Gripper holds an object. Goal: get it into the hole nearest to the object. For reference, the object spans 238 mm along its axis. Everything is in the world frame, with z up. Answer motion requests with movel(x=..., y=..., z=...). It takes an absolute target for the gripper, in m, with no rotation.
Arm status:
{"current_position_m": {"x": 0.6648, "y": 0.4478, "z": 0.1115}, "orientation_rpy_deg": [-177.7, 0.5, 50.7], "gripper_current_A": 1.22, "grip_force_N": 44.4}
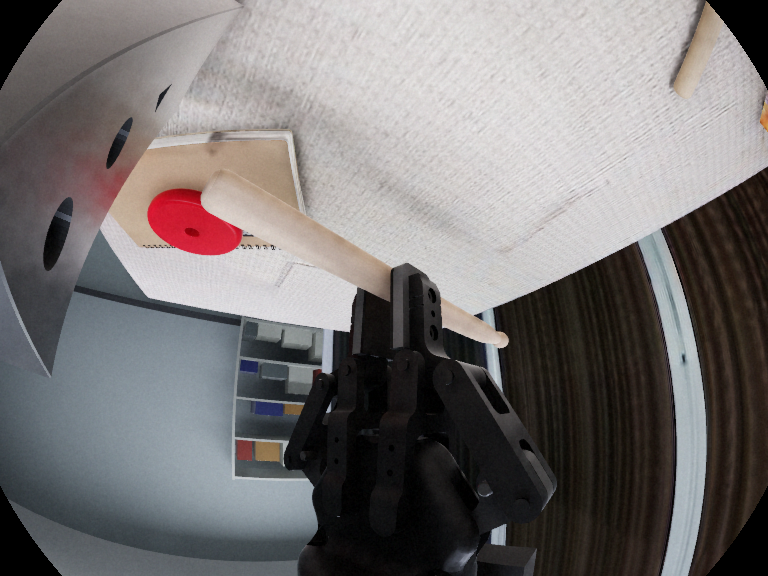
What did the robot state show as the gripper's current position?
{"x": 0.6648, "y": 0.4478, "z": 0.1115}
